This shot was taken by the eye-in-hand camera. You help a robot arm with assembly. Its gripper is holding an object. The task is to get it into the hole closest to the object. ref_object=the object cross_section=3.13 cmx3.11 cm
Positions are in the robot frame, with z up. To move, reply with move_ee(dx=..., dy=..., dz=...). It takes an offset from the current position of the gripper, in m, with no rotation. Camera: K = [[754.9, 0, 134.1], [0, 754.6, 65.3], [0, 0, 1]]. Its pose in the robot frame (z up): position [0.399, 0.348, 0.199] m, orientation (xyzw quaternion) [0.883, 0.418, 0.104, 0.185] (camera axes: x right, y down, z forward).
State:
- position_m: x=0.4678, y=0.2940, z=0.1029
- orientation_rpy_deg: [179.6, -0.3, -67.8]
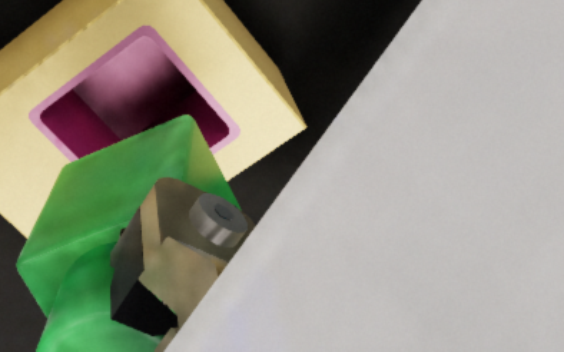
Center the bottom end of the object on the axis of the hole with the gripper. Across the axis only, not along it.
move_ee(dx=-0.0034, dy=-0.0019, dz=0.0000)

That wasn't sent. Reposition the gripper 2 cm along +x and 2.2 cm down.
move_ee(dx=0.0200, dy=0.0000, dz=-0.0220)

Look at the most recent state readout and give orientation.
[179.6, -0.3, -67.8]
